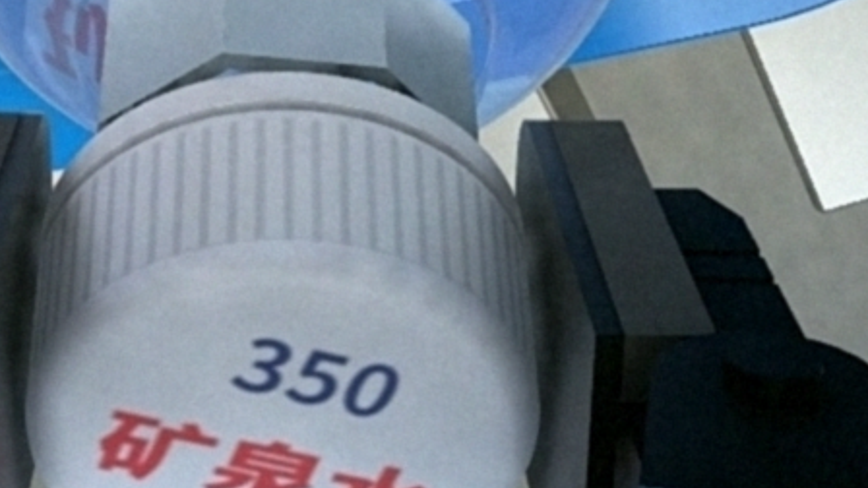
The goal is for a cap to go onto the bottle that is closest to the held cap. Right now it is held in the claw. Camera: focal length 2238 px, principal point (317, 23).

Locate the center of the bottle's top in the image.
(282, 195)
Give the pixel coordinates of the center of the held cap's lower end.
(282, 251)
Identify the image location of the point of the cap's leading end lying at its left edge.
(41, 251)
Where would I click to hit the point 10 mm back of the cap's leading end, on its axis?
(283, 361)
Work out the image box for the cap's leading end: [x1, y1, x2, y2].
[41, 69, 523, 410]
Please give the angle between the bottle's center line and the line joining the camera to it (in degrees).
47
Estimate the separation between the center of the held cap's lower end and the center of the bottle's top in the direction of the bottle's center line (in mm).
2.2
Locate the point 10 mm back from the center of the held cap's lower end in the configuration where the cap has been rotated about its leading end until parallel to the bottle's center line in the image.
(282, 367)
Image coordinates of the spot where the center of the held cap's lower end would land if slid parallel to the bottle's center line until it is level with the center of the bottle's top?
(283, 227)
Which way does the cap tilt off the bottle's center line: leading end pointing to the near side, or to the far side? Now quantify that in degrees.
3 degrees to the far side
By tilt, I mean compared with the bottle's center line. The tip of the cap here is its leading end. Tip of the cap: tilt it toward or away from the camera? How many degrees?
Toward, 3°
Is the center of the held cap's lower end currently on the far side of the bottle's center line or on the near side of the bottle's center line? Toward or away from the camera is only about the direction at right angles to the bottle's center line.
far side
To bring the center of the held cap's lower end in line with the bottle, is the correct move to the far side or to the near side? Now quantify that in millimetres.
3.3 mm to the near side
